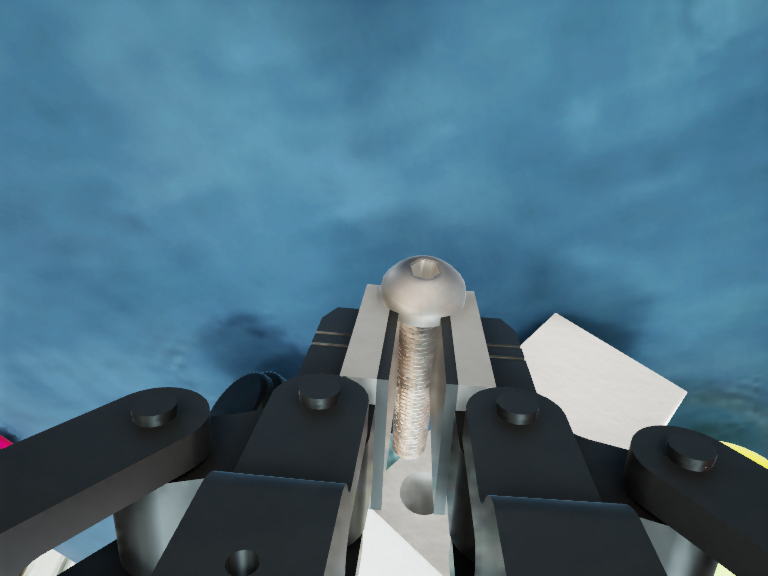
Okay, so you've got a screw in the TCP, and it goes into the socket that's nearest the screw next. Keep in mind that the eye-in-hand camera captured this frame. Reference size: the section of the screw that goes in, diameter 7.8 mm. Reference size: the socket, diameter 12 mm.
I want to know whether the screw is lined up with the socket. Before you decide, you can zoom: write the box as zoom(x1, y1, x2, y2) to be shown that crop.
zoom(290, 330, 520, 560)
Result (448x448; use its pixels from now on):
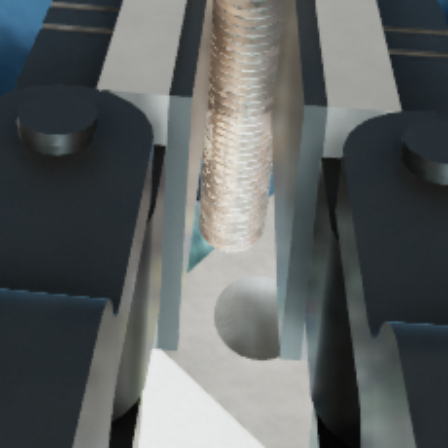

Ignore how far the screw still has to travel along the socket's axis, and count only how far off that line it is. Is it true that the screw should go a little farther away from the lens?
Yes

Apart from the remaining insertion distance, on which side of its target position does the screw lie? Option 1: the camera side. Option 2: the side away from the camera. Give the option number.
1

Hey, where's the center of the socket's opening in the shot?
(258,317)

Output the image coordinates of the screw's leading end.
(231,227)

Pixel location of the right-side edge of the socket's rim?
(304,324)

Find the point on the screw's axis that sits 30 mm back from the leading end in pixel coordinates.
(246,64)

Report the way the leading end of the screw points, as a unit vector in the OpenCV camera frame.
[-0.02, 0.73, 0.69]

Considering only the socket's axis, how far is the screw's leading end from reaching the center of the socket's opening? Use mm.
24 mm

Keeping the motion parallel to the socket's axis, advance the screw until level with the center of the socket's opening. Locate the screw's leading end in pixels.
(220,325)

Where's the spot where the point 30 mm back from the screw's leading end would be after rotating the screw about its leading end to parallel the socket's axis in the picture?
(248,65)
